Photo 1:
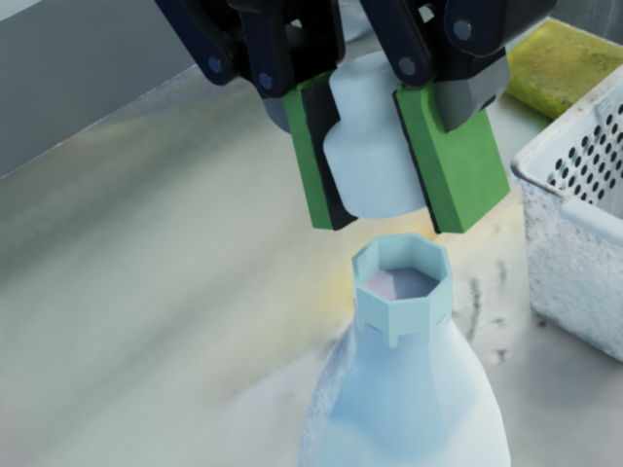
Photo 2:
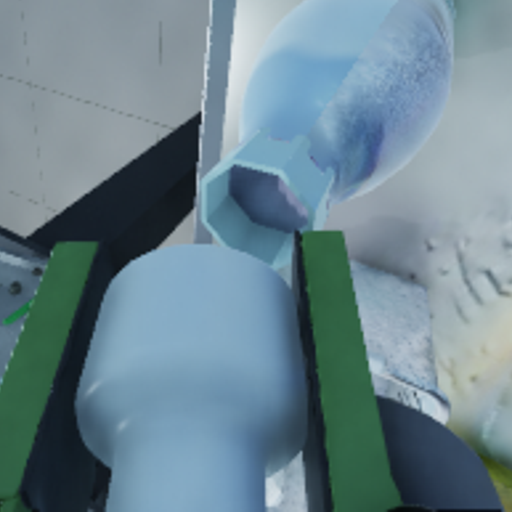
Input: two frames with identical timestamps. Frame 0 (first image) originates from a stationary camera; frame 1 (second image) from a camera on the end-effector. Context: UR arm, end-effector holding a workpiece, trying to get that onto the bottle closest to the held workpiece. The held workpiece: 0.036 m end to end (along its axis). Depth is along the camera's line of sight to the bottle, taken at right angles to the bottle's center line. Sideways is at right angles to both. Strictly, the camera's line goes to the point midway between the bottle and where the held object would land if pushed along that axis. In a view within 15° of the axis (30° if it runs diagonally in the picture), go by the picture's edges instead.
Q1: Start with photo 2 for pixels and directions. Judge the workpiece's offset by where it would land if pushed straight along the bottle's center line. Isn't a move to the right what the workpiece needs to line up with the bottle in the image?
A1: No
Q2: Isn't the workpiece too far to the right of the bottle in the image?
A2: Yes
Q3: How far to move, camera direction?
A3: 3 mm toward the camera.
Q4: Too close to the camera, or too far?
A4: Too far.
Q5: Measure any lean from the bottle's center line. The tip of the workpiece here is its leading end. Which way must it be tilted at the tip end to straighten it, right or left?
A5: right
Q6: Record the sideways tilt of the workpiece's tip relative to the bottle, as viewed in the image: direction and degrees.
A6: Left, 23°
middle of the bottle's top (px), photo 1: [401, 266]
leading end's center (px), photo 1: [407, 188]
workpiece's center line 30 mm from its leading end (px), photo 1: [370, 86]
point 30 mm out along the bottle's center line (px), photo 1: [401, 186]
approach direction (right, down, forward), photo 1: [0.06, 0.72, 0.69]
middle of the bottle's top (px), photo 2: [253, 216]
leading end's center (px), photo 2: [200, 312]
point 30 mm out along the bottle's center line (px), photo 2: [187, 310]
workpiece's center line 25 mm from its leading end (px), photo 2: [189, 470]
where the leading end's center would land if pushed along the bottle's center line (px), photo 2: [255, 230]
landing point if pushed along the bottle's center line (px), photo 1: [407, 258]
